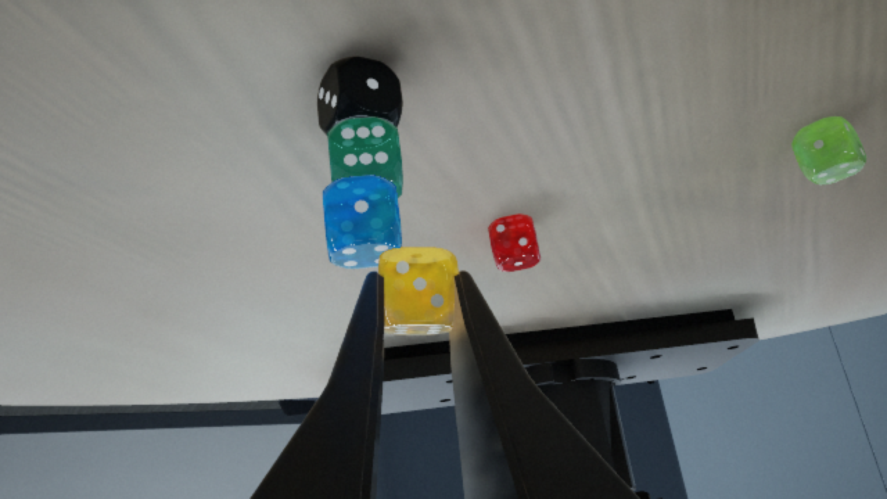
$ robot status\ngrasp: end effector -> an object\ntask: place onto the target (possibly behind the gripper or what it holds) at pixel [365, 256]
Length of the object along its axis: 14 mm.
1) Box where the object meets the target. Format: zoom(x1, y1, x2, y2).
zoom(210, 110, 500, 400)
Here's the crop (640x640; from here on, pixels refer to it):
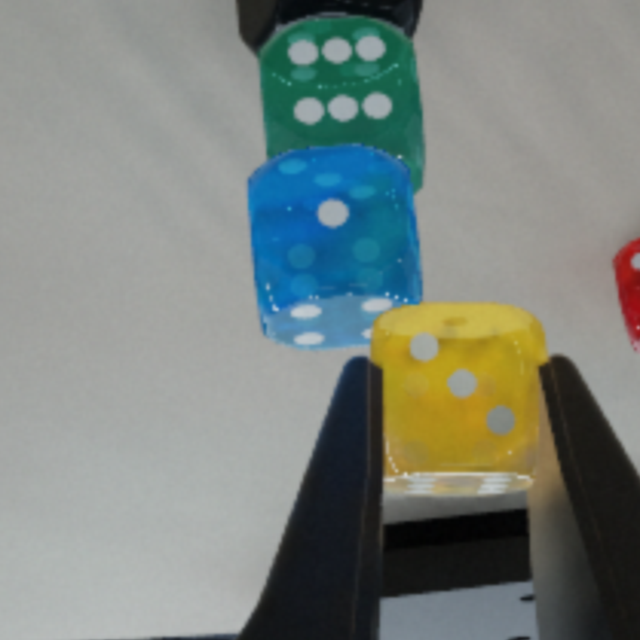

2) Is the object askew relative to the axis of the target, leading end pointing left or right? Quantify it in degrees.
6.4° right

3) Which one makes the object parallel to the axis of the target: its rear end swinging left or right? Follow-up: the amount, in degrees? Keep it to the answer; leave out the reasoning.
6.4° right

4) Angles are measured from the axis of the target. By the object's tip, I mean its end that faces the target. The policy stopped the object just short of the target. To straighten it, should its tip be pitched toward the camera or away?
Its tip should be pitched away from the camera.

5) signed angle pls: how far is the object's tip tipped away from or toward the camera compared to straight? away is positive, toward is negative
-8.2°

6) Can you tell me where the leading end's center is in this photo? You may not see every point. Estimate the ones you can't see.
[454, 320]

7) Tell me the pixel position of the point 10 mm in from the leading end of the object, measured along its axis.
[456, 437]

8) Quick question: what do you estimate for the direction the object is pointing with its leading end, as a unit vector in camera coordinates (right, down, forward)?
[-0.02, -0.97, 0.26]

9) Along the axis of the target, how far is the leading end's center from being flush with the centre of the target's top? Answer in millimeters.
2.3 mm

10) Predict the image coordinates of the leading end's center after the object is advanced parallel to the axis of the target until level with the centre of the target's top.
[451, 295]
